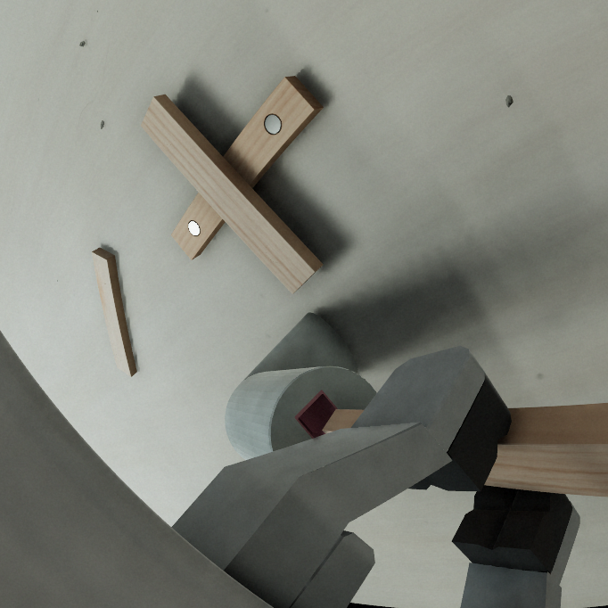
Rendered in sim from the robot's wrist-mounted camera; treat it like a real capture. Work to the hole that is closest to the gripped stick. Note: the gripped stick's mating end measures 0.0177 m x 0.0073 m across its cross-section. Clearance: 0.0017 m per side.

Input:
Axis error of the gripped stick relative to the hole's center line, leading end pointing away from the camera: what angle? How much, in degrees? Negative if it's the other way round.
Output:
-1

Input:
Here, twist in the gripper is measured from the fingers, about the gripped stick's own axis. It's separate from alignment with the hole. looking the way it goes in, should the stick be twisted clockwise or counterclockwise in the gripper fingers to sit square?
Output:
clockwise

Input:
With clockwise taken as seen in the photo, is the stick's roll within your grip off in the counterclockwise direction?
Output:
Yes

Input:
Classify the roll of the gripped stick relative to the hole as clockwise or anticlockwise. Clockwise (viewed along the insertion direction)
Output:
anticlockwise

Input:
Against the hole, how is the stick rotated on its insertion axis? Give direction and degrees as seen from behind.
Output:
Anticlockwise 9°

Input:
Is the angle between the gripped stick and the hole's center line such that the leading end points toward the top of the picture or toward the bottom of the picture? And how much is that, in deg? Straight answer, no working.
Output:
2 degrees down

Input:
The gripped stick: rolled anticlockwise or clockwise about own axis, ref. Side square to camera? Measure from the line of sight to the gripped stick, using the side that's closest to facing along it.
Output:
clockwise

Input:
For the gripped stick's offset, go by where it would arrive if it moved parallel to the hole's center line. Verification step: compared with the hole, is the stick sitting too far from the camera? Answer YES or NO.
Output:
YES

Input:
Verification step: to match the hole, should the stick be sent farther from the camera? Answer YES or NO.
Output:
NO

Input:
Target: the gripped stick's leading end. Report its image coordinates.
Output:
[350, 438]

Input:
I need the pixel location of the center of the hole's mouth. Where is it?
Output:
[332, 432]

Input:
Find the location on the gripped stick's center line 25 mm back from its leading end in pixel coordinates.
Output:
[407, 444]

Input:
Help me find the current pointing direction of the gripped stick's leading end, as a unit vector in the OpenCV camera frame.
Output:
[-0.58, 0.19, 0.79]

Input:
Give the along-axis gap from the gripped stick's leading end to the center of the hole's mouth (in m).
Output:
0.0078

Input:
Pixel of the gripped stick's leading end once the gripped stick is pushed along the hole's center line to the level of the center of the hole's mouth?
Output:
[337, 435]
